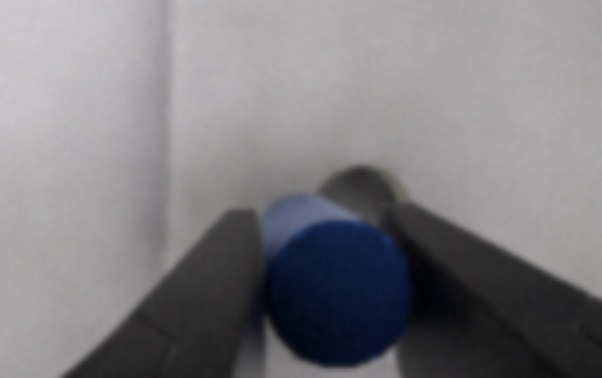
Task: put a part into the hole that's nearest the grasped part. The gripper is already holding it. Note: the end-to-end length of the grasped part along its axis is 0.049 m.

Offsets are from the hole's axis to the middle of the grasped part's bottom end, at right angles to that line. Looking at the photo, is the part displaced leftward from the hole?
Yes

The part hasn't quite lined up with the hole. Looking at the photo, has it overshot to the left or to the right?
It has overshot to the left.

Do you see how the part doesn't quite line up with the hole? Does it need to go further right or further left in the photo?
It needs to go further right.

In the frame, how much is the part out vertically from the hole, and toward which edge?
3.9 mm, toward the bottom edge
